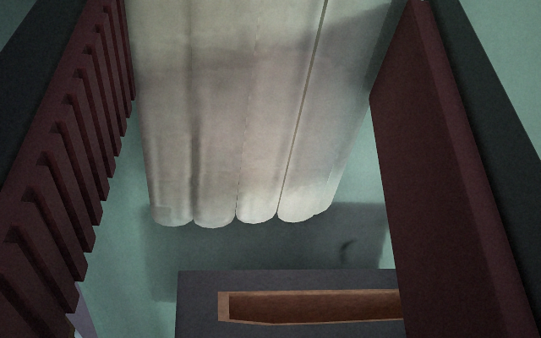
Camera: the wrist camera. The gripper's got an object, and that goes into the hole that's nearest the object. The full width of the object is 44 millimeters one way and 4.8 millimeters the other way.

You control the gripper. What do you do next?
Swing the object's tail end 3° farther from the camera, pivoting on its leading end. Turn it 3° clockwise, as seen from its tail end. Move the object 26.3 mm right and 12.9 mm closer to the camera. Then guide it straight in.
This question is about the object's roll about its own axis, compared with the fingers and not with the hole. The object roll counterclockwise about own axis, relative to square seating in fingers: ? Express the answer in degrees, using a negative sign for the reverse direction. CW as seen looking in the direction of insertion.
8
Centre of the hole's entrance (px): (326, 306)
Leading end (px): (241, 218)
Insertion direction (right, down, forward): [-0.13, 0.66, 0.74]
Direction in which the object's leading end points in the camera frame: [-0.12, 0.63, 0.77]
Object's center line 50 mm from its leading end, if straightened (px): (265, 52)
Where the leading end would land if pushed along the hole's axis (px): (239, 232)
